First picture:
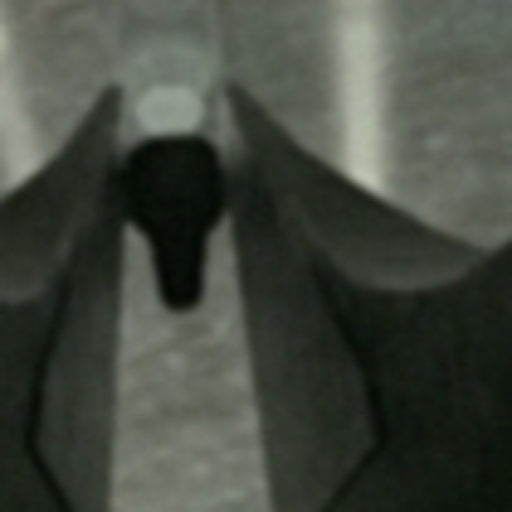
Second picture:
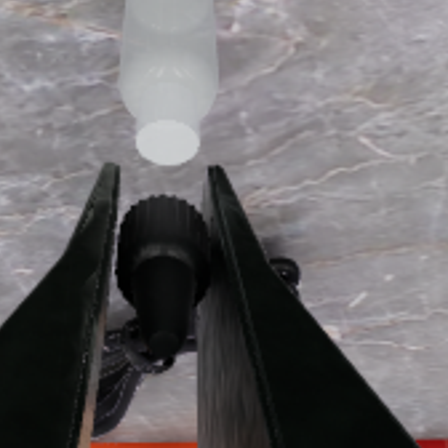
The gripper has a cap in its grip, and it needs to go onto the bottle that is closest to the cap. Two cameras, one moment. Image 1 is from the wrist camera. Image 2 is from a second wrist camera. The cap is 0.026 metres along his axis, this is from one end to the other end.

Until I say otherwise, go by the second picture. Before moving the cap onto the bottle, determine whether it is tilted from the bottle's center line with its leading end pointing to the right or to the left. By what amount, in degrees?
1 degree left
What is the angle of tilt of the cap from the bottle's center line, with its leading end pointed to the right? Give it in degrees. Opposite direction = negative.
-1
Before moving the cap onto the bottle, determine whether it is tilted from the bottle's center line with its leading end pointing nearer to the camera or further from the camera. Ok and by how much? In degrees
19 degrees further
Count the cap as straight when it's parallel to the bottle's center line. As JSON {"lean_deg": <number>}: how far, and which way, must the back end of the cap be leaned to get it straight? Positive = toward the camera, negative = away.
{"lean_deg": -19}
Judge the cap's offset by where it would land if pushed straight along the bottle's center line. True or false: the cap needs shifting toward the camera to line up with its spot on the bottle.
True
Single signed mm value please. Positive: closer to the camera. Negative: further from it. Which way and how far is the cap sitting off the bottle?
-4.1
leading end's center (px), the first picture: (172, 156)
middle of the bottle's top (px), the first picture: (169, 111)
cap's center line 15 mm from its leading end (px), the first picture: (178, 242)
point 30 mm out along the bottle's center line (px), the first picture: (175, 236)
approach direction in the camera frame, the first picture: [-0.06, -0.63, 0.78]
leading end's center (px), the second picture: (163, 234)
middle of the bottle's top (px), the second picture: (167, 143)
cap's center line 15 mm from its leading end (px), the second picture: (163, 293)
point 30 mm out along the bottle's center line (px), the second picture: (165, 292)
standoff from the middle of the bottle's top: 16.4 mm
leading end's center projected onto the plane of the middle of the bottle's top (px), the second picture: (164, 158)
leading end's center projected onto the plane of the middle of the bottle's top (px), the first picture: (169, 93)
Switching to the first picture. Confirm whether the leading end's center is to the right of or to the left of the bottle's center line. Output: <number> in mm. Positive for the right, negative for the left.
+0.2
